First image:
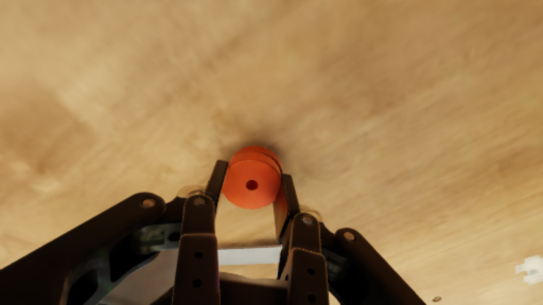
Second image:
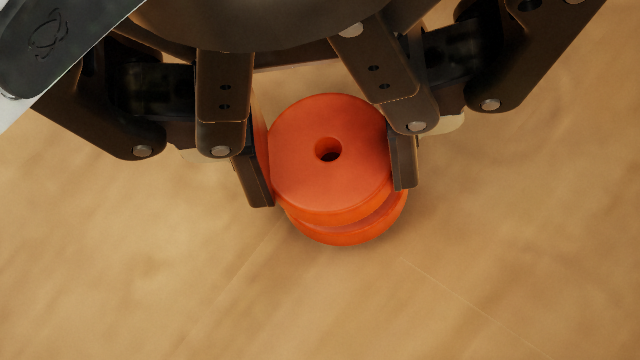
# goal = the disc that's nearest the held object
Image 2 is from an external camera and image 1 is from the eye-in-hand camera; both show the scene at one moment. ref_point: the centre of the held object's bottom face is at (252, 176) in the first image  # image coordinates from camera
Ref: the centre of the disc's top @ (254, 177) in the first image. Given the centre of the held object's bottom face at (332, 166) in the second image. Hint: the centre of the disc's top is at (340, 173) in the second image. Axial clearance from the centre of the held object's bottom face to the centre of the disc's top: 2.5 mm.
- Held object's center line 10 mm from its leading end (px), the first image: (251, 186)
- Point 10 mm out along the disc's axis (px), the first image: (254, 186)
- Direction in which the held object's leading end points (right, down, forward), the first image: [-0.04, -0.45, 0.89]
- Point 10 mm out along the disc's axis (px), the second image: (336, 159)
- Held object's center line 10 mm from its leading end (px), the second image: (328, 151)
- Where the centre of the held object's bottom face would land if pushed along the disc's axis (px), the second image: (333, 170)
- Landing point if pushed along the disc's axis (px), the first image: (252, 174)
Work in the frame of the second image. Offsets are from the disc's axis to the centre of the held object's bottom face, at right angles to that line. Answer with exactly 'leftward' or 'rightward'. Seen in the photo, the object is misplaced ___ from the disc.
leftward
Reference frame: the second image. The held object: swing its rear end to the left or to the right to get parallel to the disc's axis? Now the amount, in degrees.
Left, 1 deg
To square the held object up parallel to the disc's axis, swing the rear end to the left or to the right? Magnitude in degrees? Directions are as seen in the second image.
Left, 1 deg
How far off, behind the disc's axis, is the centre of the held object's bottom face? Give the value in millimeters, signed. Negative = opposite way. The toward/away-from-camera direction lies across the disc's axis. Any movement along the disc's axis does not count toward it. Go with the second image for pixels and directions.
+1.6
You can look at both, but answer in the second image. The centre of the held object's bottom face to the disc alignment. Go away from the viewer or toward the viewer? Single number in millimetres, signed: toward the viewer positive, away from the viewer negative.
+1.6
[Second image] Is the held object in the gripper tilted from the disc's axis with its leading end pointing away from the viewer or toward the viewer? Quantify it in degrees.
Toward, 1 deg
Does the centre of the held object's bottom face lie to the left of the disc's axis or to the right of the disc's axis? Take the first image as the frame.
Left
